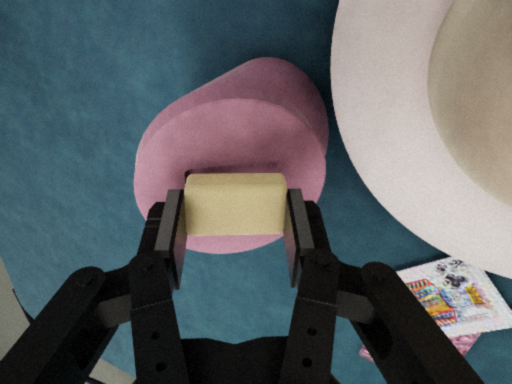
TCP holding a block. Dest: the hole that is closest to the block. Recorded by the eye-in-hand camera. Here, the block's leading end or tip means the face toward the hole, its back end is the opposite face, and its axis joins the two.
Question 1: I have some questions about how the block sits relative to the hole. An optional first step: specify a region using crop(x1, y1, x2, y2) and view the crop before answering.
crop(130, 90, 320, 280)
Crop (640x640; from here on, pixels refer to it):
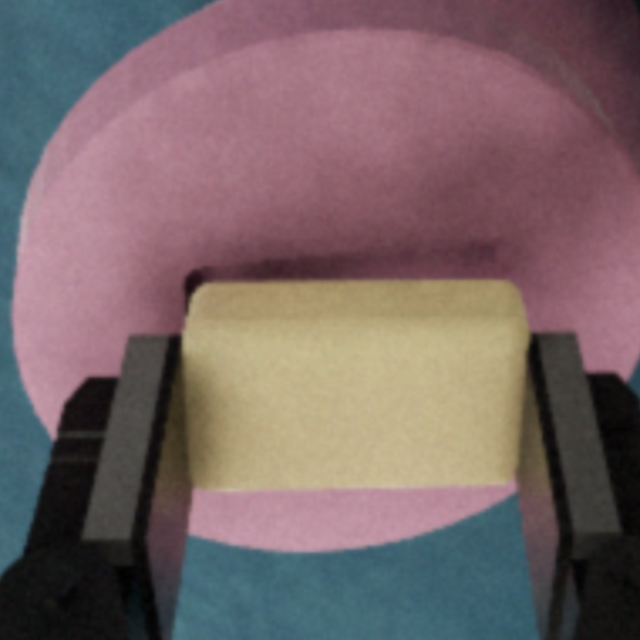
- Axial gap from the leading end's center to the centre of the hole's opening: 9 mm
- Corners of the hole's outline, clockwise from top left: (176, 269), (512, 236), (503, 385), (196, 421)

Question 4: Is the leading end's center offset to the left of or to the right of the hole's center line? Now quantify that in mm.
0 mm
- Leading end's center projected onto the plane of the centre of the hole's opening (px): (346, 315)

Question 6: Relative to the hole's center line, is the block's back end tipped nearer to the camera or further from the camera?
Nearer

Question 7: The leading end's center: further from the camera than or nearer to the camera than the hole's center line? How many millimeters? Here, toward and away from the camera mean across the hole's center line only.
3 mm nearer

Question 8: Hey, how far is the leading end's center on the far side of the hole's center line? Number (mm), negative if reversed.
-3
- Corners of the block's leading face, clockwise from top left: (188, 277), (517, 274), (509, 428), (201, 433)
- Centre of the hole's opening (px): (350, 331)
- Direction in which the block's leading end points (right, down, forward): [-0.05, -0.48, 0.88]
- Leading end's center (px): (355, 356)
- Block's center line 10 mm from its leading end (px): (355, 393)

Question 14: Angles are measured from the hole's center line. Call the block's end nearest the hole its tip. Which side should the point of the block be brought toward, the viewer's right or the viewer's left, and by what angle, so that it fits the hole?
The viewer's left, 6°

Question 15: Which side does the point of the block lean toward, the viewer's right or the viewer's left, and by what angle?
The viewer's right, 6°
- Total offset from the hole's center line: 3 mm
